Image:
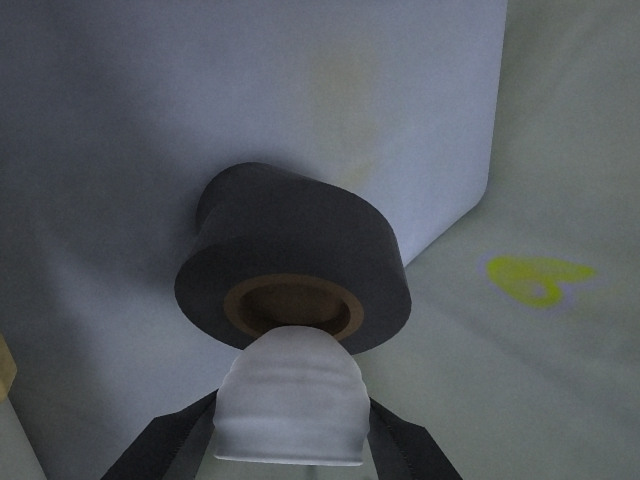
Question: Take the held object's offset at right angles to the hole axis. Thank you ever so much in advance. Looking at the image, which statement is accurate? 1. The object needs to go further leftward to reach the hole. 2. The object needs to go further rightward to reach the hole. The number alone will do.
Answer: 1
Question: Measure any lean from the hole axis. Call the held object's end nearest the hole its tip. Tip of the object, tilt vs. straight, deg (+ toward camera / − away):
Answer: 6°
